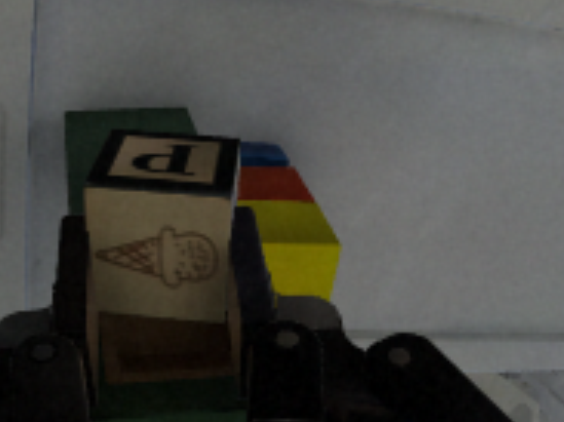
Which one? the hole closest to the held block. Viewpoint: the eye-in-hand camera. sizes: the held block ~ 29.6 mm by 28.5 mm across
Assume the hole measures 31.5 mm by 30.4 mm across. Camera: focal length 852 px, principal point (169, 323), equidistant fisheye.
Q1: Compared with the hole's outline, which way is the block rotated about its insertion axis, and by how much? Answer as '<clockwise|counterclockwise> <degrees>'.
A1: clockwise 15.7
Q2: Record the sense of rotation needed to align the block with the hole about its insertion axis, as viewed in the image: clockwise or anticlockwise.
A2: anticlockwise
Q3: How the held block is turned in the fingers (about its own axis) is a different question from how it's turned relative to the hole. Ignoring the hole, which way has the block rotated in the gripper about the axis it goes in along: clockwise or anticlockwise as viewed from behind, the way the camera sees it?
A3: clockwise
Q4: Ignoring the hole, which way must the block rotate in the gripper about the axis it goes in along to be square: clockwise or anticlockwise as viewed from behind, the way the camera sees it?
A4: anticlockwise
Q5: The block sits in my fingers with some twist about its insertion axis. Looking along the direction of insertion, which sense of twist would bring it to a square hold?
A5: Counterclockwise
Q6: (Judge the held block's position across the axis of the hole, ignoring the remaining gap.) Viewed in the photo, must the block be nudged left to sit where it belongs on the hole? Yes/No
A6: No
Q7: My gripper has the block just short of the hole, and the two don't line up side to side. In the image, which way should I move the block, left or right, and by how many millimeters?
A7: Right, 4.0 mm
